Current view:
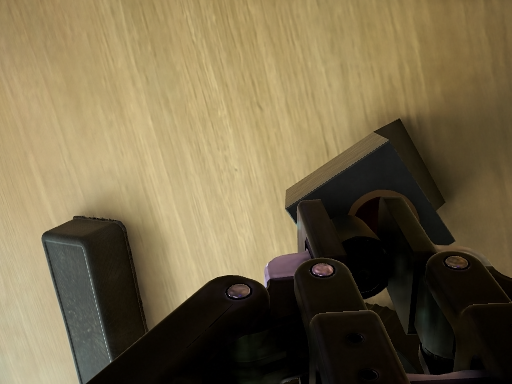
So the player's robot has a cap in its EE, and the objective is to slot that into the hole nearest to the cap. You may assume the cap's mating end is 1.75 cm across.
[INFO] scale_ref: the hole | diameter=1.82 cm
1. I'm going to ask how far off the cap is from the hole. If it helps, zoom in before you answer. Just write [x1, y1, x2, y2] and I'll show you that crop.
[250, 140, 450, 340]
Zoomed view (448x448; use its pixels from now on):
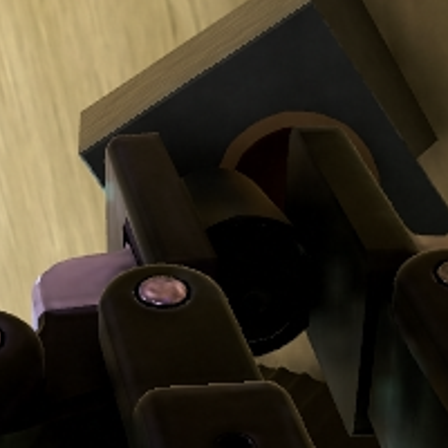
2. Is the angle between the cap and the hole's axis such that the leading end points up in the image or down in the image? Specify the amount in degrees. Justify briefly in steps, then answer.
Leading end at (211, 220)
20 mm back along its center line: (242, 279)
If it were straight, that would be at (226, 261)
The difference has a component of 18.6 px down in the image
At about 7.97 px/mm, that's 18.6 / 7.97 = 2.3 mm
Its rear end leans asin(2.3 / 20) = 7° that way, so its leading end points up in the image
Answer: Up, 7°
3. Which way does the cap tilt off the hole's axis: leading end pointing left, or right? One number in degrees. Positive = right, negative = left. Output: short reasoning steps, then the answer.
Leading end at (211, 220)
20 mm back along its center line: (242, 279)
If it were straight, that would be at (226, 261)
The difference has a component of 16.2 px right
At about 8.31 px/mm, that's 16.2 / 8.31 = 1.9 mm
Its rear end leans asin(1.9 / 20) = 5° that way, so its leading end points left
Answer: -5
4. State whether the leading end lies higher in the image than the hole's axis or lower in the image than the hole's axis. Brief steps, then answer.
Leading end at (211, 220), hole at (296, 191)
Gap along the axis ≈ 3.5 mm
Pushed straight in, it lands at (209, 214)
Its miss has a component of 24.0 px down in the image
Scale that way ≈ 7.07 px/mm
Offset = 24.0 / 7.07 = 3.4 mm
Answer: Lower
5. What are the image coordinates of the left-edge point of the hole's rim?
(229, 191)
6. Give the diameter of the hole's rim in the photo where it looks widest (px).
135 px
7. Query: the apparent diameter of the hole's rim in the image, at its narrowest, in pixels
128 px
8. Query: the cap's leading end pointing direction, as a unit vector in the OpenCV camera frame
[-0.04, -0.28, 0.96]
